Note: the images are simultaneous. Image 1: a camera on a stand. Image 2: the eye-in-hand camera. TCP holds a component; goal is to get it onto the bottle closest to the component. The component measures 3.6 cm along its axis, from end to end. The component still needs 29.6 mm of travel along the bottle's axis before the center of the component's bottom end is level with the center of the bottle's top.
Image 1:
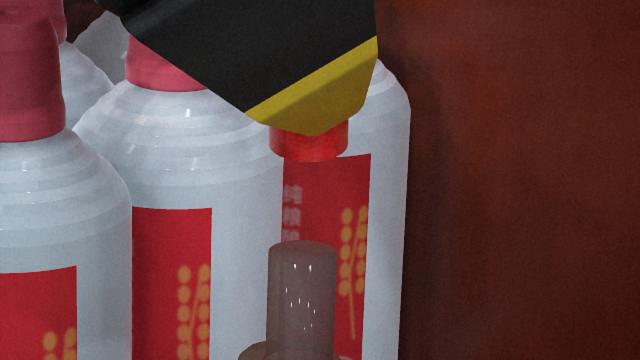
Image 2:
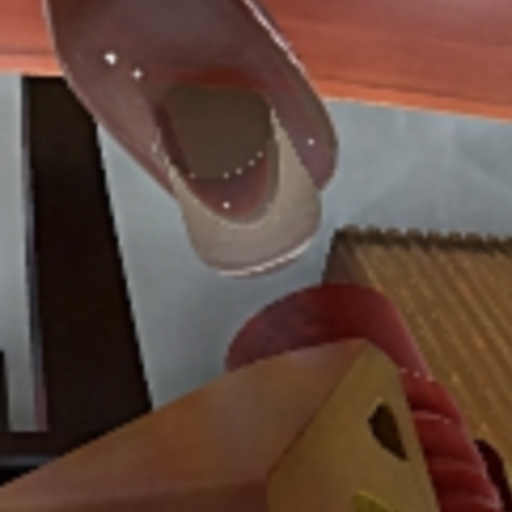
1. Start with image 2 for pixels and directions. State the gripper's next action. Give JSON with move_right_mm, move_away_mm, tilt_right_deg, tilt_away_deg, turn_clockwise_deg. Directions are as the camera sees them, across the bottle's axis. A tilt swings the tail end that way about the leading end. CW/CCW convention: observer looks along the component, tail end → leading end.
{"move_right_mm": -0.3, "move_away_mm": 0.4, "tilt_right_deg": 1, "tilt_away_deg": -8, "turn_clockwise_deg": 0}
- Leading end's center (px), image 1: (308, 145)
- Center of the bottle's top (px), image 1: (303, 252)
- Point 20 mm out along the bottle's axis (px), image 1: (305, 181)
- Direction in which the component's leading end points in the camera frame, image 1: [-0.01, 0.89, 0.45]
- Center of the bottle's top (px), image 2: (255, 220)
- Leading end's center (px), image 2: (314, 350)
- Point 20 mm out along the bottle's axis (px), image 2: (291, 304)
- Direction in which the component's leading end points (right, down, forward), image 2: [-0.29, -0.71, 0.64]
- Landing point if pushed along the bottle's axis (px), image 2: (257, 217)
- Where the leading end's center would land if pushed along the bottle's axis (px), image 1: (304, 251)
